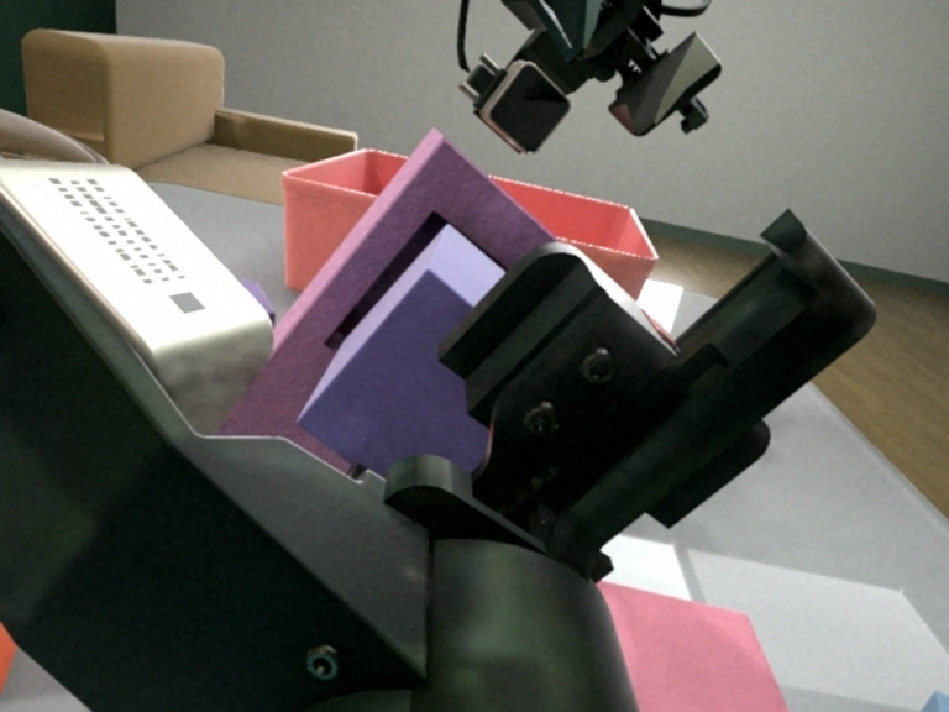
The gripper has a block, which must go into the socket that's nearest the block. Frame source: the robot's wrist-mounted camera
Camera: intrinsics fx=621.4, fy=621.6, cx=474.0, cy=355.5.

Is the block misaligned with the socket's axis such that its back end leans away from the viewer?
No

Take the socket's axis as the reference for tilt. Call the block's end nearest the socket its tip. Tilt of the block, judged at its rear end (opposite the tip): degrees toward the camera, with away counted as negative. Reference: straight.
9°

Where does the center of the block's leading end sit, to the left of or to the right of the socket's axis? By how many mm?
2.8 mm right

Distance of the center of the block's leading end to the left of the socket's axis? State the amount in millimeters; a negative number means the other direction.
-2.8

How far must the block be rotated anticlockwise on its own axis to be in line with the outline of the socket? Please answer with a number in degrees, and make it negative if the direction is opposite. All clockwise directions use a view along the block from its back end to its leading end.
0

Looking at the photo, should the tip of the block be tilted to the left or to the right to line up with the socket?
To the left.

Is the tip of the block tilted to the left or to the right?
The tip is tilted to the right.

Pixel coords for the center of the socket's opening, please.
[446, 327]

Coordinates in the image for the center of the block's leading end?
[458, 337]

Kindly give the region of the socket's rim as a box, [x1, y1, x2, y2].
[322, 206, 562, 428]

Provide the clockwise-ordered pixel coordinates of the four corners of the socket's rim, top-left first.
[435, 206], [562, 311], [454, 428], [322, 344]

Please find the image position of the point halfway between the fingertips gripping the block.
[450, 376]

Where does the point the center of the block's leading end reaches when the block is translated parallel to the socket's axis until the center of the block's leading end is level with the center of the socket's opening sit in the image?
[453, 325]

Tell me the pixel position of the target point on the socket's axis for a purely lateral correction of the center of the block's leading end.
[451, 339]

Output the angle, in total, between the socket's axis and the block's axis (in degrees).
15
